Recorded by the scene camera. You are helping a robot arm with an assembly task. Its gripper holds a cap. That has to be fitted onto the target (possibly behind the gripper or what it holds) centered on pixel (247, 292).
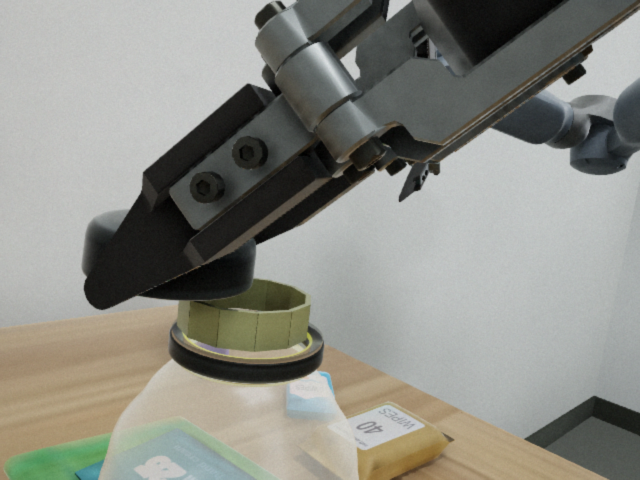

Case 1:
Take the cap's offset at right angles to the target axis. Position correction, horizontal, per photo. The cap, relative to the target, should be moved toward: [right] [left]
Right
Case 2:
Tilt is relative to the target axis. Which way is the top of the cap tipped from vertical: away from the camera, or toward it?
toward
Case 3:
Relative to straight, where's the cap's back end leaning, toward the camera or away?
It's leaning toward the camera.
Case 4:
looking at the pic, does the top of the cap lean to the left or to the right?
right
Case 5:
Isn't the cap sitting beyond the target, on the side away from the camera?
No
